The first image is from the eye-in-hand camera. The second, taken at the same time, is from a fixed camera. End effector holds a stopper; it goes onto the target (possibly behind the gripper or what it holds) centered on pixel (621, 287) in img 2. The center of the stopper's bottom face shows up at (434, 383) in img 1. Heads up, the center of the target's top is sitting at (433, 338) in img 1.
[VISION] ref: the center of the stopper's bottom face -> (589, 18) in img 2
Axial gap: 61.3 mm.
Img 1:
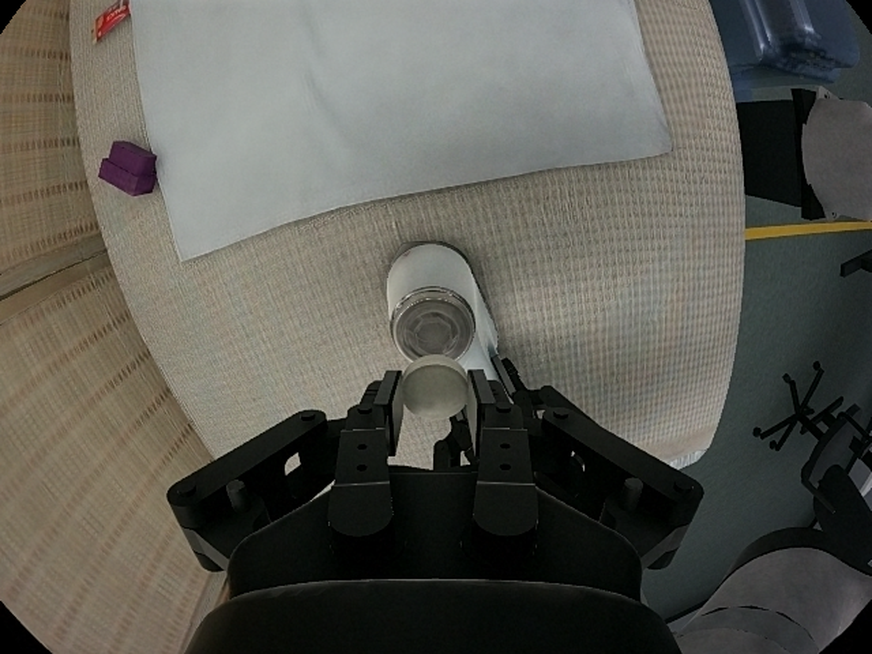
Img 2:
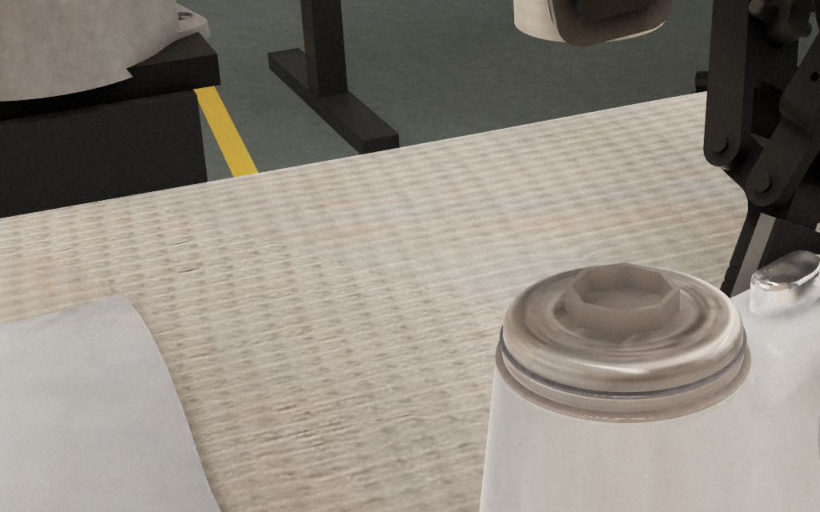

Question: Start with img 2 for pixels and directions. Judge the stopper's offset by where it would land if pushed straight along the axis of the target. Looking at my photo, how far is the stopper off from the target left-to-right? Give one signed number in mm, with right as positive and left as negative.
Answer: -7 mm
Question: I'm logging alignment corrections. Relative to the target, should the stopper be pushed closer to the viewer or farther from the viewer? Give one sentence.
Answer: It should be pushed farther from the viewer.
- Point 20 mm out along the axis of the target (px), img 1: (433, 353)
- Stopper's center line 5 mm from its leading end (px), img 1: (434, 389)
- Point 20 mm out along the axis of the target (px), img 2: (622, 203)
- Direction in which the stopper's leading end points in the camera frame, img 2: [0.06, 0.89, 0.44]
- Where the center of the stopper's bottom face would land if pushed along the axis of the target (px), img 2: (591, 290)
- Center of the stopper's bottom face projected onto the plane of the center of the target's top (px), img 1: (432, 328)
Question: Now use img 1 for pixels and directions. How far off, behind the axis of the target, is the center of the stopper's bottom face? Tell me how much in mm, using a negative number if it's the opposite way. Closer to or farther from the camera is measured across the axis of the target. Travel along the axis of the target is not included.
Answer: -7
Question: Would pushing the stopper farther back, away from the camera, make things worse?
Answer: No
